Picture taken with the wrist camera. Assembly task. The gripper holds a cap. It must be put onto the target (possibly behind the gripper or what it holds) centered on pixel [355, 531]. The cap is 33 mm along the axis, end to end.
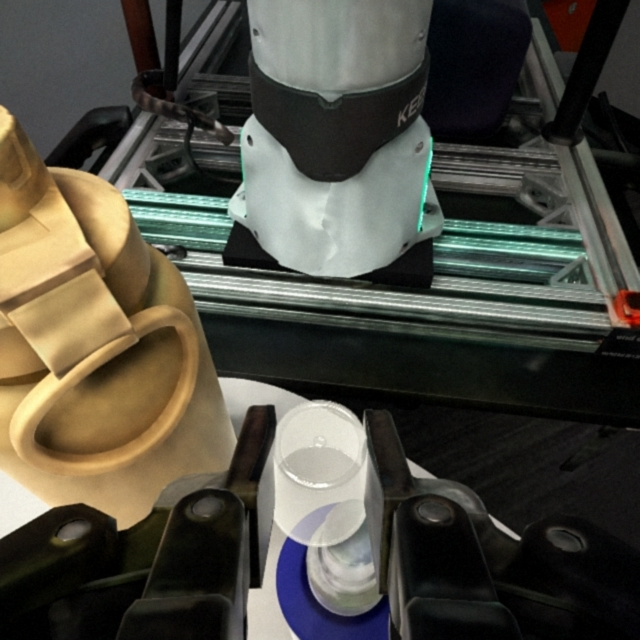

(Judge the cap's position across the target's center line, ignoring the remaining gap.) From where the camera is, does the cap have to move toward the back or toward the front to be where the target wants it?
front

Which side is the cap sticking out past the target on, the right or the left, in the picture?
left

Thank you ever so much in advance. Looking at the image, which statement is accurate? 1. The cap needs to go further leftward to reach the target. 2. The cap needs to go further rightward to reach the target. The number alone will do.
2
